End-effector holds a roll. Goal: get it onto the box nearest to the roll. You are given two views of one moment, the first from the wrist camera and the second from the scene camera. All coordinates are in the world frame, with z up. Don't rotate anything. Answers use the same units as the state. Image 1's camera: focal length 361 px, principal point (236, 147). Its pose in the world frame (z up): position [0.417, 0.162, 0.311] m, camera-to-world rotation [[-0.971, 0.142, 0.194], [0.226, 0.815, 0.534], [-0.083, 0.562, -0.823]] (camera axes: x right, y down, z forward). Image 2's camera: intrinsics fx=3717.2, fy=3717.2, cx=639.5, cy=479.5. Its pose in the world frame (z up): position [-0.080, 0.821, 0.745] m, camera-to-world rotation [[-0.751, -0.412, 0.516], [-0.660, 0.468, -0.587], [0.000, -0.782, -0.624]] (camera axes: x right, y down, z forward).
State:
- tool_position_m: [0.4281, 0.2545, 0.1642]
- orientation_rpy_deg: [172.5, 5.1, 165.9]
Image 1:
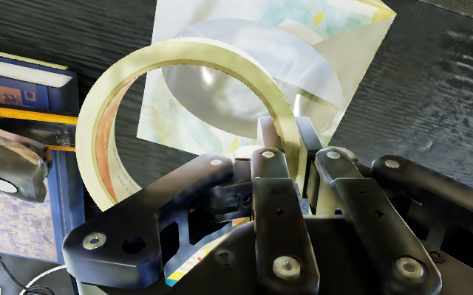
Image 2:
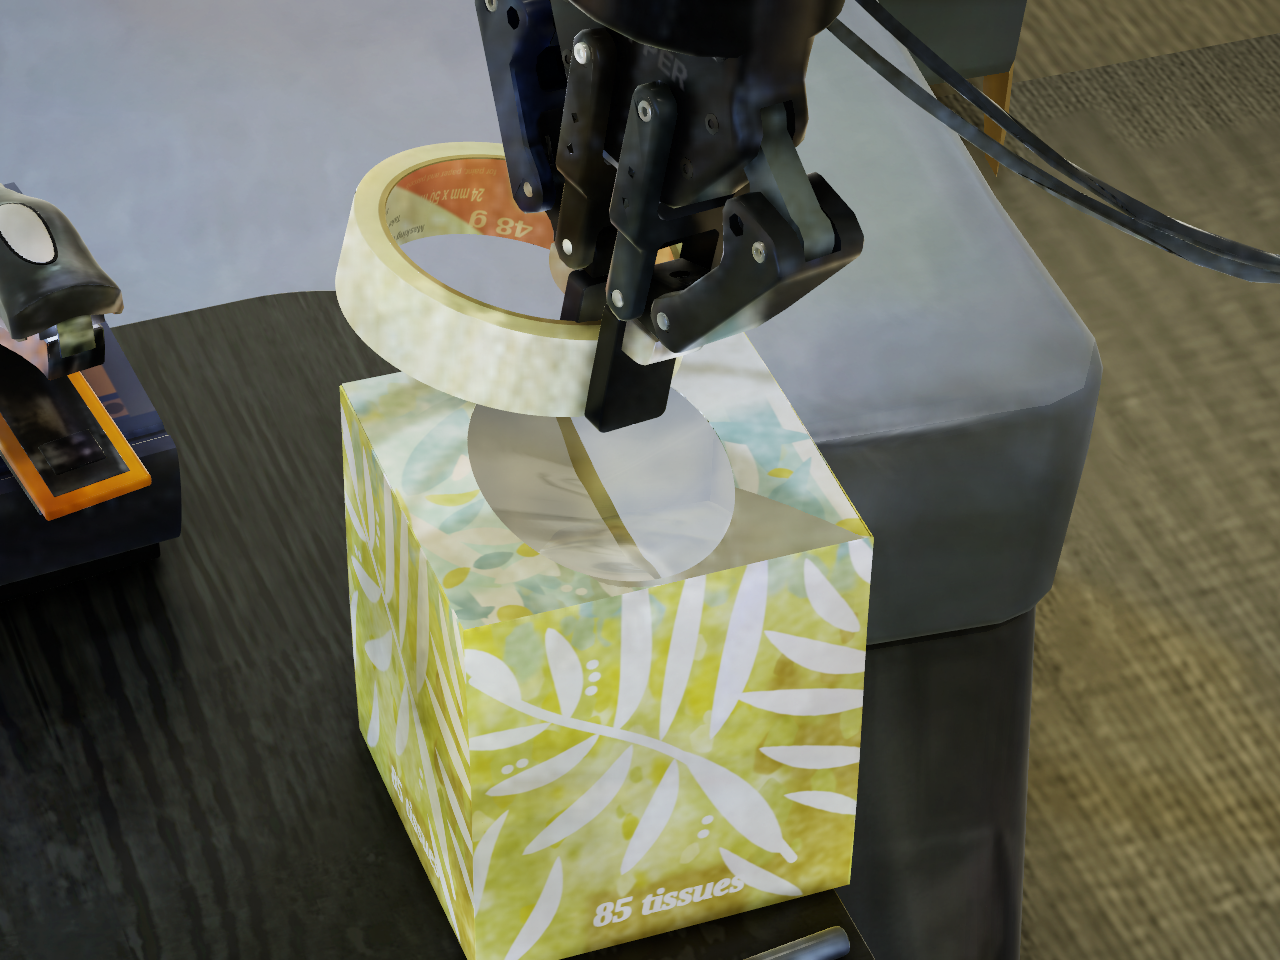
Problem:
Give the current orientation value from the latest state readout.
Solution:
[172.5, 5.1, 165.9]

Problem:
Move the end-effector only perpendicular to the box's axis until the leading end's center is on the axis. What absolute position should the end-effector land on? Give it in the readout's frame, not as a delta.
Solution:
[0.4020, 0.2482, 0.1642]
